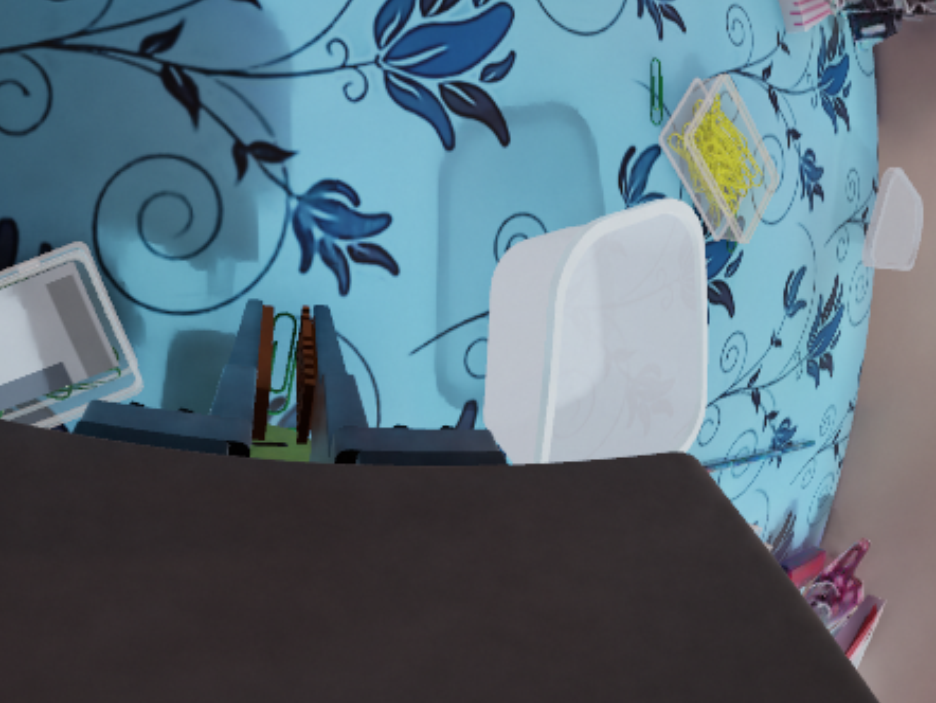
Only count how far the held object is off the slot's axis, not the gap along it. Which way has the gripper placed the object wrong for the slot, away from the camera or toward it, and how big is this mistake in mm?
Toward the camera, 3.1 mm.
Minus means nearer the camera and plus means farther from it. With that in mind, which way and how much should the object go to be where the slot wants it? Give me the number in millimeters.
+3.1 mm
